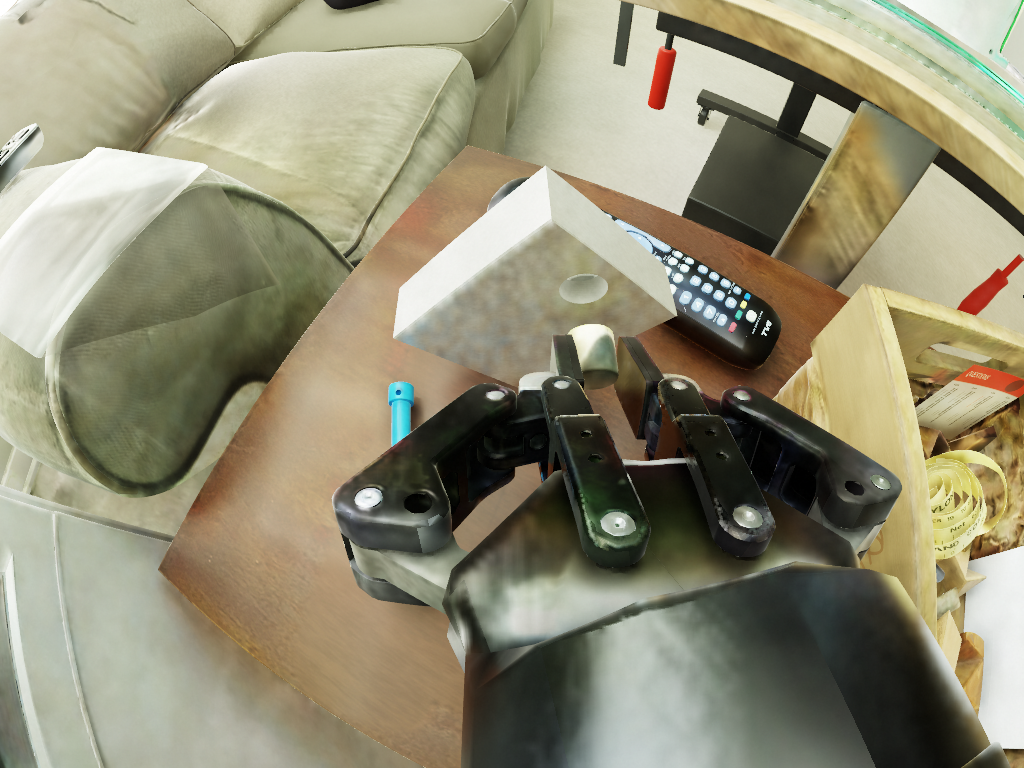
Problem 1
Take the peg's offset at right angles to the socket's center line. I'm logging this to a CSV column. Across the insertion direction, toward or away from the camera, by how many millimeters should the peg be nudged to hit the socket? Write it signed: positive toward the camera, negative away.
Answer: 6.7
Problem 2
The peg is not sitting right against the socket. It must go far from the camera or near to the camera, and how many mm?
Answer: Near to the camera, by 6.7 mm.
